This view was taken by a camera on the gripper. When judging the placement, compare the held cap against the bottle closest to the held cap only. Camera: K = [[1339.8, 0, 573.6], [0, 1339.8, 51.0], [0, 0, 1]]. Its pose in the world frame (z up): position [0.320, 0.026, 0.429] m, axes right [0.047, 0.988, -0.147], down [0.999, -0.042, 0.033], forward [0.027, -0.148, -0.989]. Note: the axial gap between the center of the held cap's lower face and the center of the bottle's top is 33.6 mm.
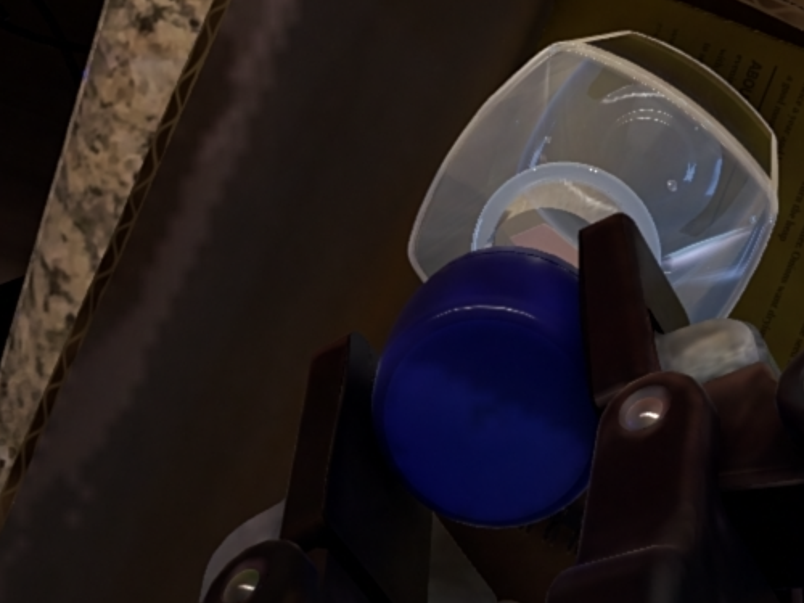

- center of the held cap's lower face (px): (512, 350)
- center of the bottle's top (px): (547, 279)
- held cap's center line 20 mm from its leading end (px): (491, 413)
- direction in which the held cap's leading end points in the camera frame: [0.08, -0.16, 0.98]
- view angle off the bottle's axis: 15.0 degrees
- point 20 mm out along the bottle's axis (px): (524, 307)
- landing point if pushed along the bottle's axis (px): (553, 297)
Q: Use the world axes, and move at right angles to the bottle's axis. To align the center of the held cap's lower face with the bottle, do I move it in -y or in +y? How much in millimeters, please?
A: -y, 0.8 mm
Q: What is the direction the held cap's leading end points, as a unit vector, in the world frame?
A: [-0.13, -0.06, -0.99]
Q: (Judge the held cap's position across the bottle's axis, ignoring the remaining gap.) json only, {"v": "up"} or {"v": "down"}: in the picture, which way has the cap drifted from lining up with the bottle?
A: {"v": "down"}
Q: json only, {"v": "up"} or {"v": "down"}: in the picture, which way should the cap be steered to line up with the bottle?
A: {"v": "up"}
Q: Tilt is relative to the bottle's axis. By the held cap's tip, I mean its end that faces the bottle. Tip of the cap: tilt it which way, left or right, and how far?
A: 3.6° to the right
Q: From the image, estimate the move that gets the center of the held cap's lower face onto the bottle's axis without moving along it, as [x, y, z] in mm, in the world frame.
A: [-2.8, -0.8, 0.0]
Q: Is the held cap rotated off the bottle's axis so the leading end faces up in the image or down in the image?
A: up
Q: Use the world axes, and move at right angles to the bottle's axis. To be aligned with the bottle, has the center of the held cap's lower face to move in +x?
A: no
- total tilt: 8.1 degrees
